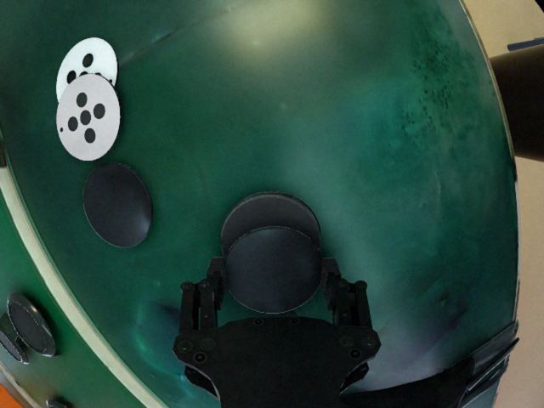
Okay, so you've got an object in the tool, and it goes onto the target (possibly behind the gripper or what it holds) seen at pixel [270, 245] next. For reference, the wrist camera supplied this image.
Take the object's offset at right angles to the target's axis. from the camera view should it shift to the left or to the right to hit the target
to the left

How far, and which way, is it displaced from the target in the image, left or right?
4 mm right

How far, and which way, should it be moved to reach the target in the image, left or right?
4 mm left

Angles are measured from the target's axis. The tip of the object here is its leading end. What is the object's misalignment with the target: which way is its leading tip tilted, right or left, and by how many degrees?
Left, 5 degrees

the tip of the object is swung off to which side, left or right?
left

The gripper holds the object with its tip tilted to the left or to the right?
The tip is tilted to the left.

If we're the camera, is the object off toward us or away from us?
away from us

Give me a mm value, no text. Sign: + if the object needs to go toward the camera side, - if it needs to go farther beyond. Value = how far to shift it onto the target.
17

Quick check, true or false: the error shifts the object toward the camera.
False
